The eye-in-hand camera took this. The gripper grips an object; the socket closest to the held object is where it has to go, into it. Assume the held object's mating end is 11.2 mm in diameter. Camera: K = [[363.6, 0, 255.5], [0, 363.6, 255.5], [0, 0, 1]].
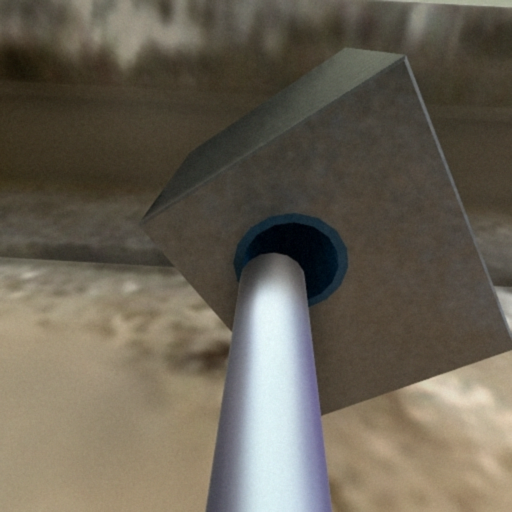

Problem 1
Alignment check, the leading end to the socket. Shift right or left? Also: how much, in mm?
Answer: right, 3 mm
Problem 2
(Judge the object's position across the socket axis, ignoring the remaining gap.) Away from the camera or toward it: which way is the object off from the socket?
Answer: away
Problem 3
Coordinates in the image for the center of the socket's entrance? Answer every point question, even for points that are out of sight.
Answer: (290, 265)
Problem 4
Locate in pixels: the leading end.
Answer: (272, 280)
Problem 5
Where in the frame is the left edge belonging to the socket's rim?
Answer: (242, 267)
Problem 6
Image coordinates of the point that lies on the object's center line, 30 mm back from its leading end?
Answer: (270, 446)
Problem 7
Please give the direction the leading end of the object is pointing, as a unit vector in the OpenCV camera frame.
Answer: [0.05, -0.52, 0.86]
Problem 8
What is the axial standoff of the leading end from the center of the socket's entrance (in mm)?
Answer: 1 mm
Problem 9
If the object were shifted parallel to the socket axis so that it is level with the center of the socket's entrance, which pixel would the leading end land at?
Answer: (272, 276)
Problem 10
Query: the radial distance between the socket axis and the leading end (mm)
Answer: 4 mm
